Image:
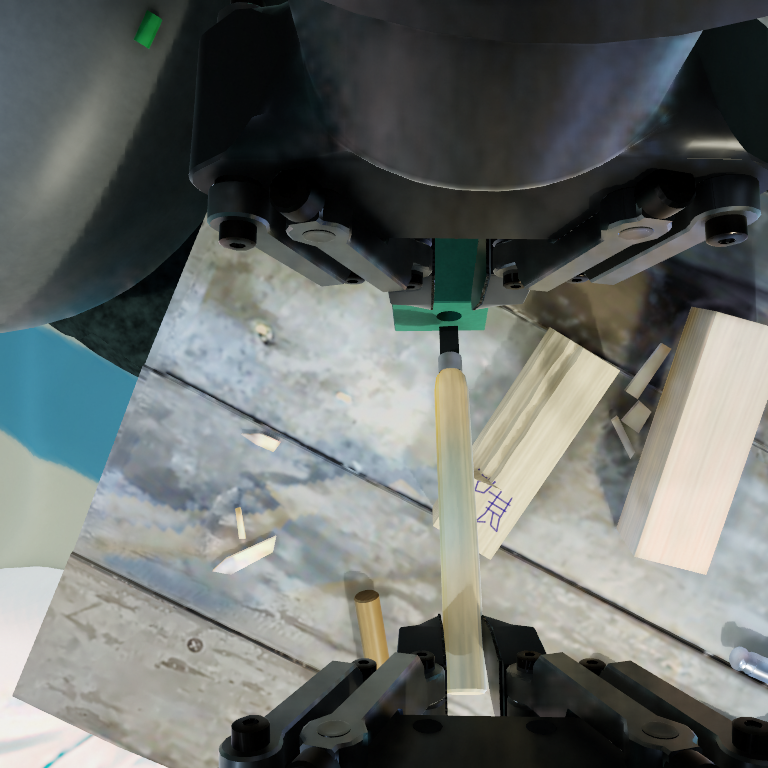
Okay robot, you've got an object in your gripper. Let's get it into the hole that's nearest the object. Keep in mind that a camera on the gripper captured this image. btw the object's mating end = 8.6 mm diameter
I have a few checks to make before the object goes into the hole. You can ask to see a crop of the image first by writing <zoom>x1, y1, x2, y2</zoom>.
<zoom>390, 290, 500, 400</zoom>
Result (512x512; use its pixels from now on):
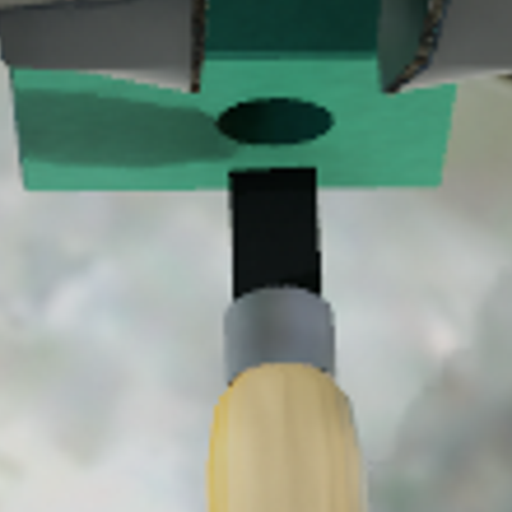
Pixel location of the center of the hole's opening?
(274, 122)
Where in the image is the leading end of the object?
(272, 165)
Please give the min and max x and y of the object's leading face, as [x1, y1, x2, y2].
[228, 161, 315, 170]
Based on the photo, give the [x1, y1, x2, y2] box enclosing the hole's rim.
[214, 97, 334, 146]
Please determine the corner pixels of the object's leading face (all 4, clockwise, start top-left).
(228, 166), (315, 161), (315, 165), (228, 170)
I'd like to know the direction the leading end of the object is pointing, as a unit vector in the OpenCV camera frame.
[0.00, -0.88, 0.47]
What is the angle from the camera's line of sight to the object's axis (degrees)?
58
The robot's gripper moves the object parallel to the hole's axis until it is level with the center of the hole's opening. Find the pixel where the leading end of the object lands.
(271, 146)
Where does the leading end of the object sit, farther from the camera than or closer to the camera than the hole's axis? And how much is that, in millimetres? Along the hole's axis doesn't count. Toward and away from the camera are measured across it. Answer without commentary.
5 mm farther
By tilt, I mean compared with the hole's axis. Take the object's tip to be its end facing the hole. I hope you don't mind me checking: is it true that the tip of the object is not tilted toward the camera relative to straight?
Yes
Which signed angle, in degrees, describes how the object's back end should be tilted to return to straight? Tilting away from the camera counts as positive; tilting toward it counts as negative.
+9°
